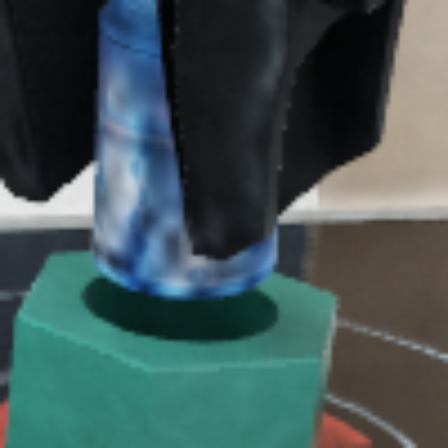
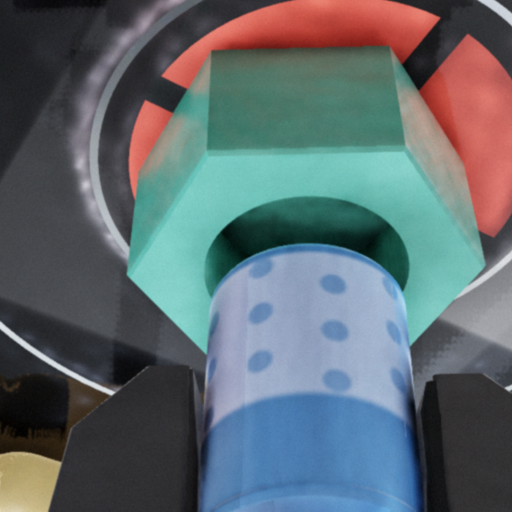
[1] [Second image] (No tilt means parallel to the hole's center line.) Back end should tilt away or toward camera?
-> toward

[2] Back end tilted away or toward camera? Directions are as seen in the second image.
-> away

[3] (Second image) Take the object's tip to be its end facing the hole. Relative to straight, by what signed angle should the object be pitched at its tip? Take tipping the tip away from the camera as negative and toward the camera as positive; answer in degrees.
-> -3°
